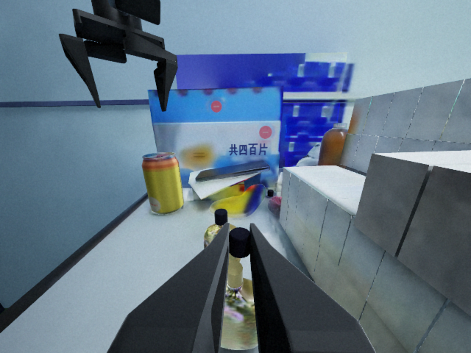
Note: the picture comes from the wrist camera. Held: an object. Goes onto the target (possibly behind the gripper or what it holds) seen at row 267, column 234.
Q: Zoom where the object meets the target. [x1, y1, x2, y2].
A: [190, 210, 290, 310]
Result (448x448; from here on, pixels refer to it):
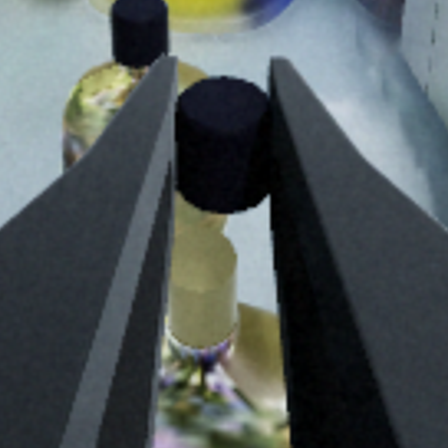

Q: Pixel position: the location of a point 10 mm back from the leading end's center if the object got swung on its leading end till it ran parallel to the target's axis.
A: (223,127)

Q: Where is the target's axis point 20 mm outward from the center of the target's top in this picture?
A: (197,154)

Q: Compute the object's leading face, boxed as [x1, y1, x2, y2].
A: [174, 148, 273, 217]

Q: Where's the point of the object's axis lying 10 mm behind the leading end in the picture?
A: (224,123)

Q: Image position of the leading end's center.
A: (223,180)

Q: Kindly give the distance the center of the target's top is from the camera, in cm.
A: 12.8 cm

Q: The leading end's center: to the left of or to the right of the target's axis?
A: right

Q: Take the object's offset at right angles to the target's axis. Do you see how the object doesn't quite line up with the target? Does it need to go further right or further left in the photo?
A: It needs to go further left.

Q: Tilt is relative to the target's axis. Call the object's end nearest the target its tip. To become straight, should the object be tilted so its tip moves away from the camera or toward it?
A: It should be tilted so its tip moves away from the camera.

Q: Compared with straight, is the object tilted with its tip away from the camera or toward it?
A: It's tilted with its tip toward the camera.

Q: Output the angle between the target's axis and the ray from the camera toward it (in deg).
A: 41.4

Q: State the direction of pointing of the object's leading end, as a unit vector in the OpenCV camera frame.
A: [0.00, 0.97, 0.24]

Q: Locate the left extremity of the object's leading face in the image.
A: (174,181)

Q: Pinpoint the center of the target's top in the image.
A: (200,257)

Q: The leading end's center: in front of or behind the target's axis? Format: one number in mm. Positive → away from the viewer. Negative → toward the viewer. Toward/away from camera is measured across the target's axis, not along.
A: +2.4

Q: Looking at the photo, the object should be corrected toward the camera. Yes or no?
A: Yes

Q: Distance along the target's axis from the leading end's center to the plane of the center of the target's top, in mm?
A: 12.7 mm

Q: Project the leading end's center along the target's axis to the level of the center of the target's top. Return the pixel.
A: (224,244)
